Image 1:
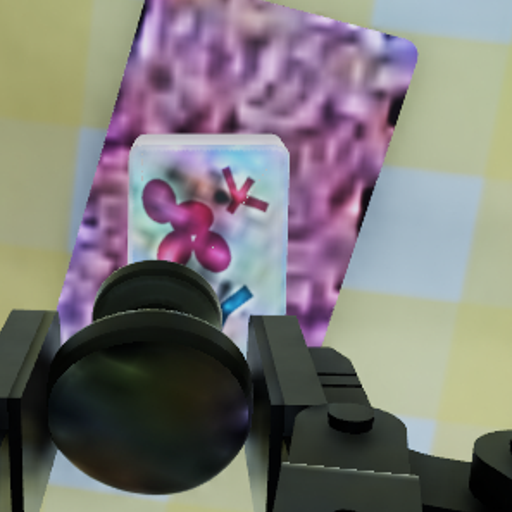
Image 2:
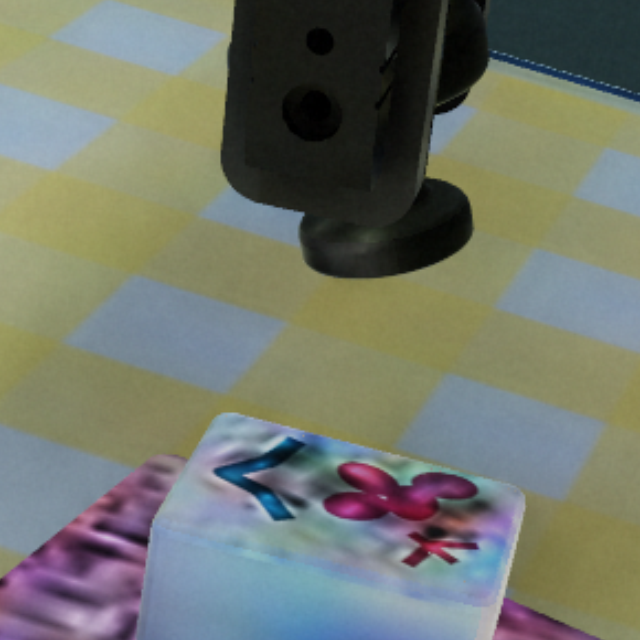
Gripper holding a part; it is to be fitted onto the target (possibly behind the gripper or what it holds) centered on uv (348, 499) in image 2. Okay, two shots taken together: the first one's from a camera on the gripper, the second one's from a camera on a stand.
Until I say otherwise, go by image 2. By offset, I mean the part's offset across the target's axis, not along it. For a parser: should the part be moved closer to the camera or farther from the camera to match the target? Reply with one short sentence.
It should be moved closer to the camera.

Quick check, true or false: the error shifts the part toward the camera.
False

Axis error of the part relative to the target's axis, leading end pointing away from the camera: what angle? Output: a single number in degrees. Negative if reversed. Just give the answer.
-2

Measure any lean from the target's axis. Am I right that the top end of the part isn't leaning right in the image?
Yes

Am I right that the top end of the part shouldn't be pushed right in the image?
No

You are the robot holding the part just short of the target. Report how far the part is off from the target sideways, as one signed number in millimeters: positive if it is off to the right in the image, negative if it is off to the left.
-1.1 mm

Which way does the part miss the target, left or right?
left
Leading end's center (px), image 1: (157,312)
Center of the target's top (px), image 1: (206,258)
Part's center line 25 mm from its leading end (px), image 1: (152,411)
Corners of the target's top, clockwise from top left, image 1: (126,145), (290,145), (283,365), (128,363)
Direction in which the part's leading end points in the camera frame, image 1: [0.05, -0.57, 0.82]
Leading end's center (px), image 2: (388,246)
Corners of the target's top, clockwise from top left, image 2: (215,403), (530,482), (495,605), (151,518)
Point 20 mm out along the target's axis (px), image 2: (375,360)
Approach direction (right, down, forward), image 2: [-0.20, 0.83, 0.52]
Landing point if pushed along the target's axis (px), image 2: (346,464)
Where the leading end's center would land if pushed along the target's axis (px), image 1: (163,268)
